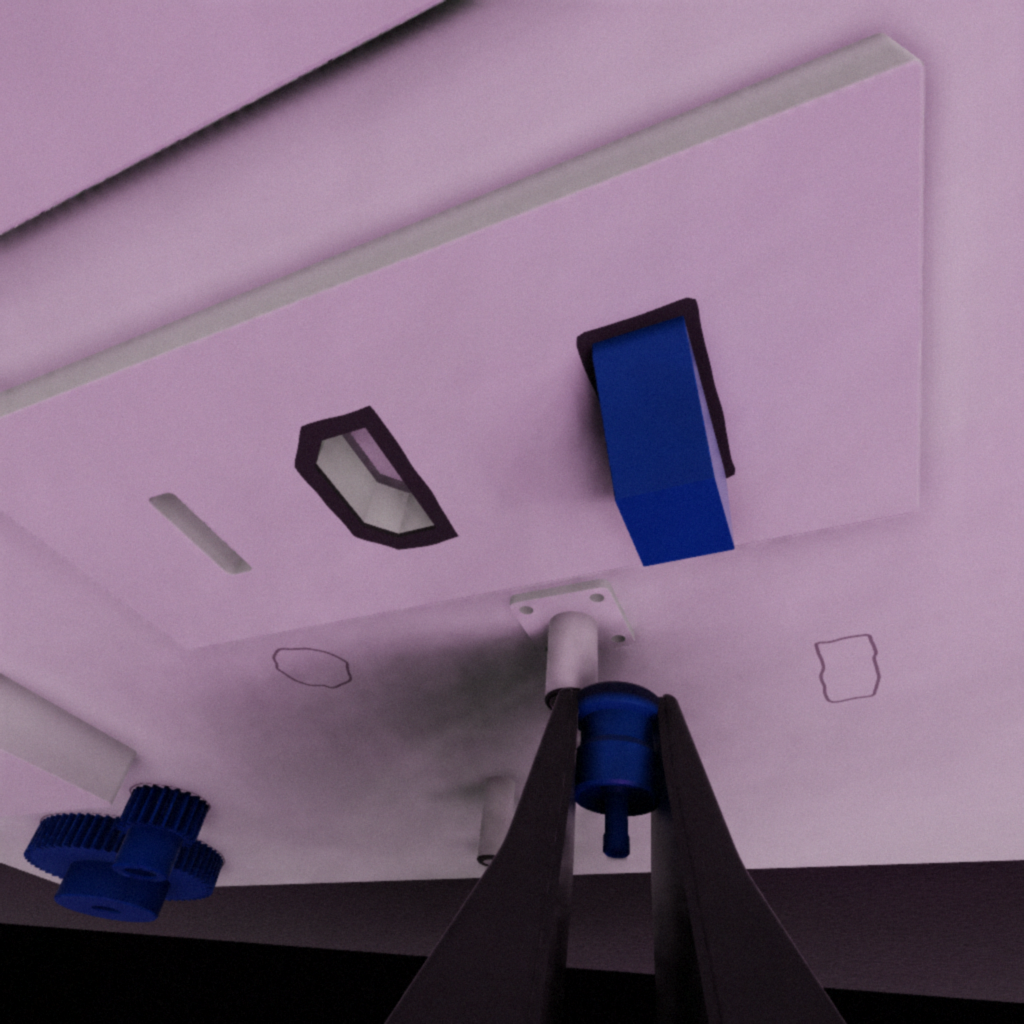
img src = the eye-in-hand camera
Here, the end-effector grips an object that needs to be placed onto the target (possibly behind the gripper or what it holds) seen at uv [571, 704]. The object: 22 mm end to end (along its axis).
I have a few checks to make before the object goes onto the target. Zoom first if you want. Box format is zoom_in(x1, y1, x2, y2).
zoom_in(480, 640, 730, 890)
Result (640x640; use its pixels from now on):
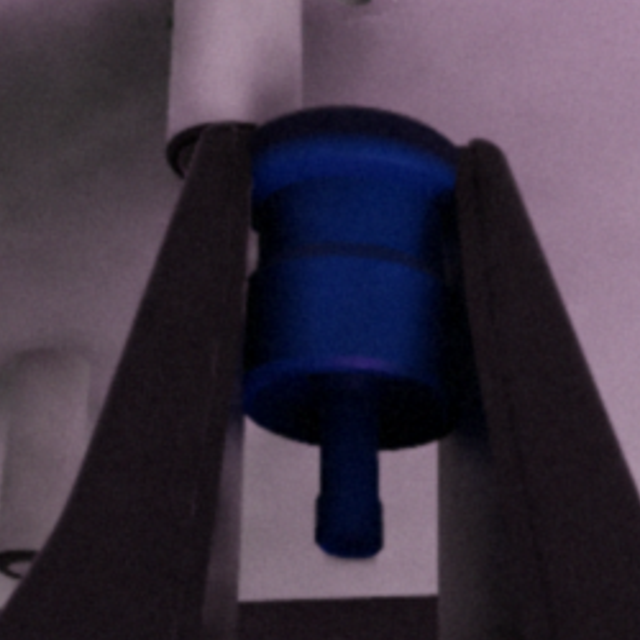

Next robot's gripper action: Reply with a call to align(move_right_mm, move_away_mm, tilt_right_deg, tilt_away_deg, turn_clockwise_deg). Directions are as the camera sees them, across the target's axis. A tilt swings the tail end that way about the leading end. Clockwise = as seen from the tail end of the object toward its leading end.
align(-7.0, 1.9, 2, 0, 0)

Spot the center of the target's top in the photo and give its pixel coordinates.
(234, 164)

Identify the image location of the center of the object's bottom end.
(350, 160)

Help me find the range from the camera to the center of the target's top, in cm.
10.9 cm

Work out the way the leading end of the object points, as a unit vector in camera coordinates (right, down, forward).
[0.11, -0.72, 0.68]

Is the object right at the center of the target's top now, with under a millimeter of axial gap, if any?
Yes

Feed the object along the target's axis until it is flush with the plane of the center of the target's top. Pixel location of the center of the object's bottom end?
(350, 152)
